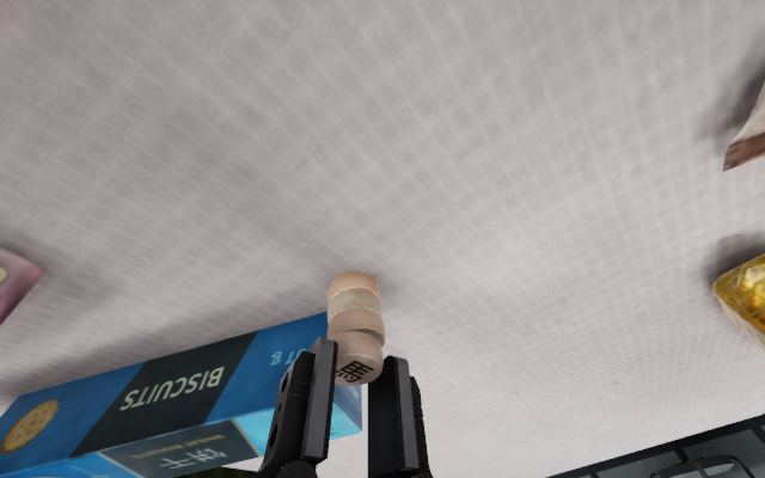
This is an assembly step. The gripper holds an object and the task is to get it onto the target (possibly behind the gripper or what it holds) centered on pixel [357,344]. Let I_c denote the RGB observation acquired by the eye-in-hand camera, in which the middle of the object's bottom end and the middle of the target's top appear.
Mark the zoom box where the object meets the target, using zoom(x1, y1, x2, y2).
zoom(280, 290, 410, 420)
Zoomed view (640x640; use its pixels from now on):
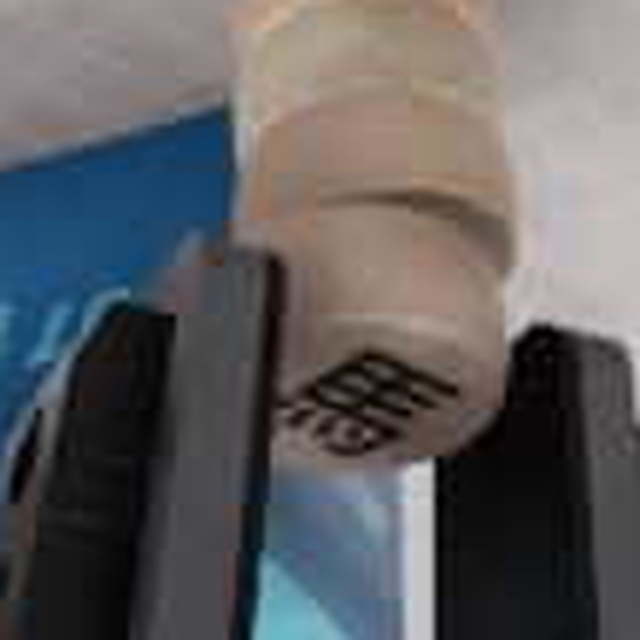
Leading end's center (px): (356, 284)
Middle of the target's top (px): (380, 269)
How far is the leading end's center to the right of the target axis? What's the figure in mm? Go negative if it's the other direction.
-2
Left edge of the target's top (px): (237, 282)
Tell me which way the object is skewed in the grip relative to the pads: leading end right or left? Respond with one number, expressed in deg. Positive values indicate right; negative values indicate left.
0
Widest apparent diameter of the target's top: 283 px
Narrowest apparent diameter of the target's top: 153 px
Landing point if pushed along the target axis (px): (355, 261)
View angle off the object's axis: 58°
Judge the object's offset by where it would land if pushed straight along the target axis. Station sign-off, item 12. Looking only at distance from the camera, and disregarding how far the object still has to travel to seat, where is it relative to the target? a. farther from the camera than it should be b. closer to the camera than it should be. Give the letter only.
b
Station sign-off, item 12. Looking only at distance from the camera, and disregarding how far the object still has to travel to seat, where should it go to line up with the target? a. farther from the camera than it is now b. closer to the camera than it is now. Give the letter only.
a
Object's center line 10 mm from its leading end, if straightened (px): (361, 399)
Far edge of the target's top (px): (384, 342)
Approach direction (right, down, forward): [-0.12, -0.65, 0.75]
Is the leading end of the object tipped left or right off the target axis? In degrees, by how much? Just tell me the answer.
3° right
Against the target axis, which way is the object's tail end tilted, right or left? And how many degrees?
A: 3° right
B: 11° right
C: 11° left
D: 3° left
D
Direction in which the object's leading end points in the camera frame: [-0.06, -0.63, 0.78]
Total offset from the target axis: 3 mm
